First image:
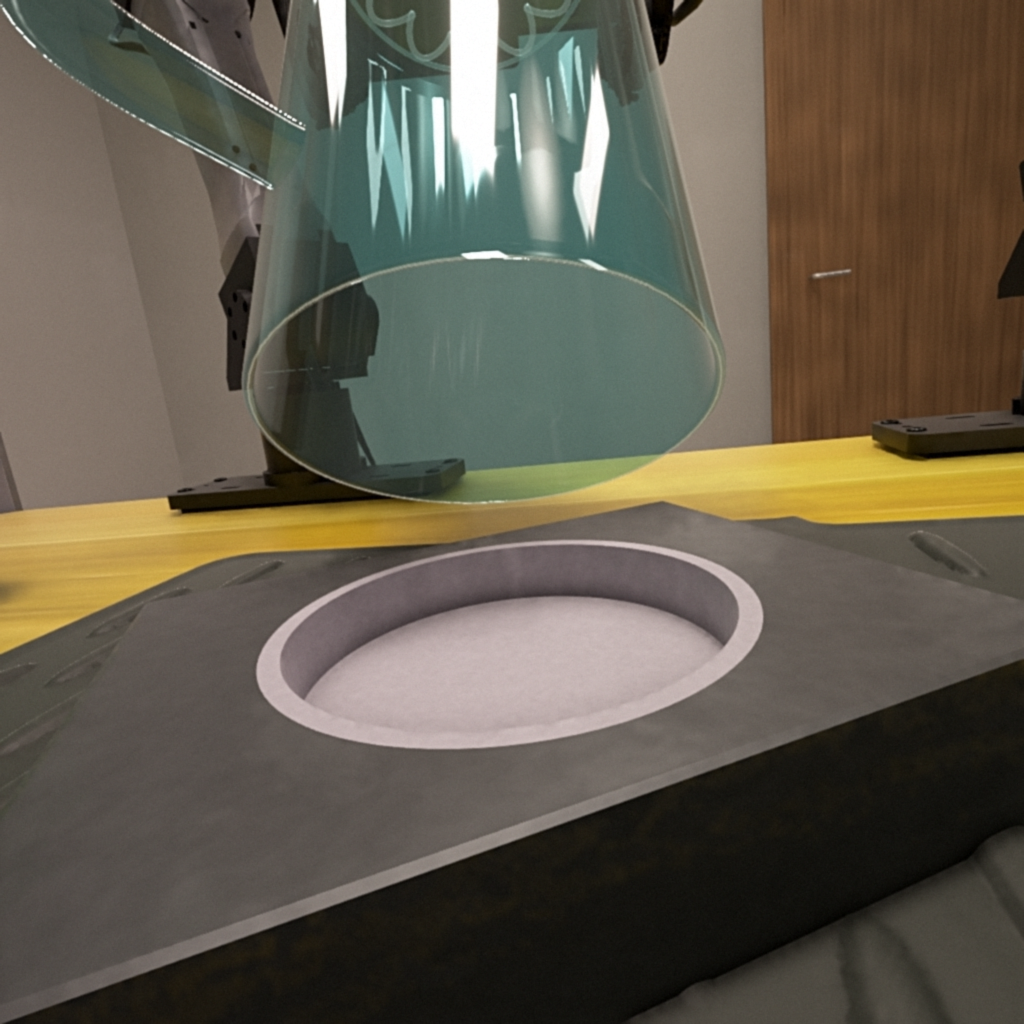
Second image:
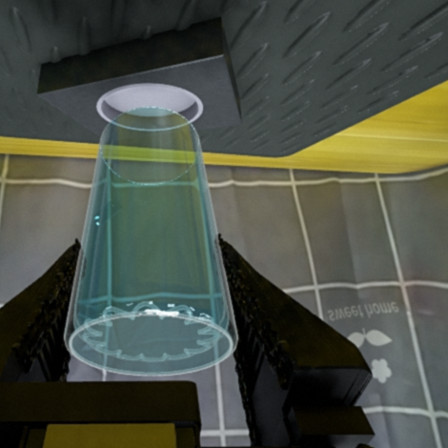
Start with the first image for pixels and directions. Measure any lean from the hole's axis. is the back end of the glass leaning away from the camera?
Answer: yes
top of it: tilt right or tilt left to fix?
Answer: left
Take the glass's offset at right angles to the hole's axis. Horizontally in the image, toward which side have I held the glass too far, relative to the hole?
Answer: The right.
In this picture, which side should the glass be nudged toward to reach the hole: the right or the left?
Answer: It should be nudged toward the left.
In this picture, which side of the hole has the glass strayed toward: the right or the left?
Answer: It has strayed toward the right.
